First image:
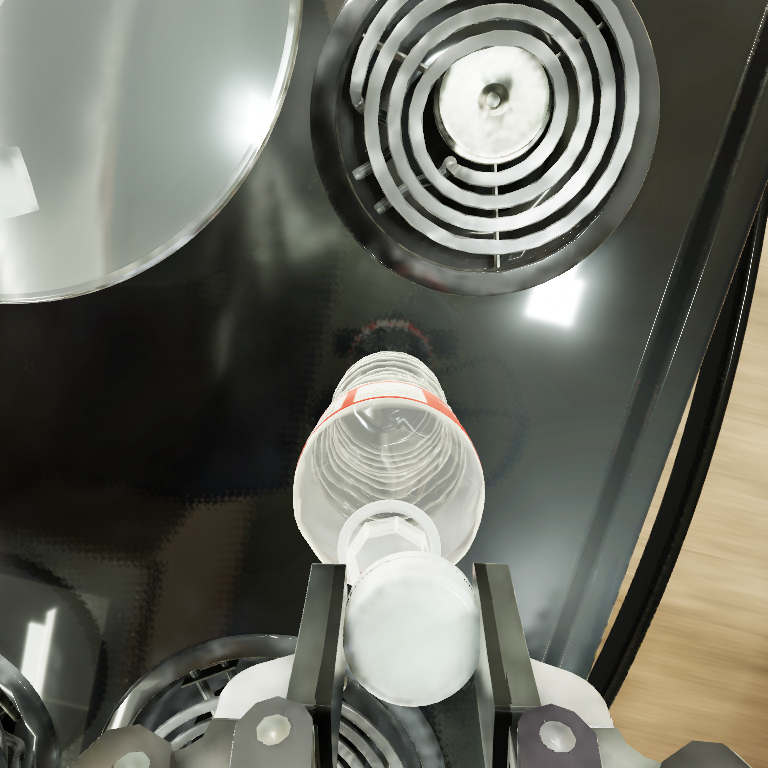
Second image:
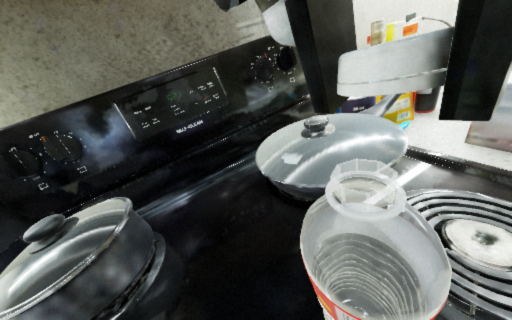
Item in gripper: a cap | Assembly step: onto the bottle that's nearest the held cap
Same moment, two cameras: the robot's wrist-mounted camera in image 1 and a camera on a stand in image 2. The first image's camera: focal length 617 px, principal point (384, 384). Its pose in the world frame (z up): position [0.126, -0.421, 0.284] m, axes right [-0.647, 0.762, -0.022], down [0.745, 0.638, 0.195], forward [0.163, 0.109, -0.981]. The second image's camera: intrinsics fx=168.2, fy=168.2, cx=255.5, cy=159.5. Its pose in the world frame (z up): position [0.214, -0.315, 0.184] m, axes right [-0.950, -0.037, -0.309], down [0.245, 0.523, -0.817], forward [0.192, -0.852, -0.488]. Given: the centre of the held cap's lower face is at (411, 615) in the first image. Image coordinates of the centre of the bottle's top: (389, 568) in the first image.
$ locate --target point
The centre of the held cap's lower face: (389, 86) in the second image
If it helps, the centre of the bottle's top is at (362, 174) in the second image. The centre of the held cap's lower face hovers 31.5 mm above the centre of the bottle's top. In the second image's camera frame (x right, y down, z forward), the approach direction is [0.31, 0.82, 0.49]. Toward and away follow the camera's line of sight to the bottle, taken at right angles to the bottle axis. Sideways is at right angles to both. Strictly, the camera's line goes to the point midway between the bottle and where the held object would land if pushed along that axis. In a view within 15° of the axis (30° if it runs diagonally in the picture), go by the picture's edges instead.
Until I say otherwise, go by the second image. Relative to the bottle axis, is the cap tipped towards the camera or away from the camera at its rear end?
away
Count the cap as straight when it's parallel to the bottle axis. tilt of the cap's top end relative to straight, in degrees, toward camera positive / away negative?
-8°
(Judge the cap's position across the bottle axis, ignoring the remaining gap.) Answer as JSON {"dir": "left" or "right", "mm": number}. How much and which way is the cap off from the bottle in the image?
{"dir": "right", "mm": 7}
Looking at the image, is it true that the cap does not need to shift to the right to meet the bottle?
Yes
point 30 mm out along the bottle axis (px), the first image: (387, 636)
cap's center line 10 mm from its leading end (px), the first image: (411, 637)
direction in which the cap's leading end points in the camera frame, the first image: [0.04, -0.05, 1.00]
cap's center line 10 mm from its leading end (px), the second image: (394, 47)
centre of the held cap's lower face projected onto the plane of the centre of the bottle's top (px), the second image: (383, 169)
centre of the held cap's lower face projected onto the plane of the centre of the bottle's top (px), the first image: (408, 547)
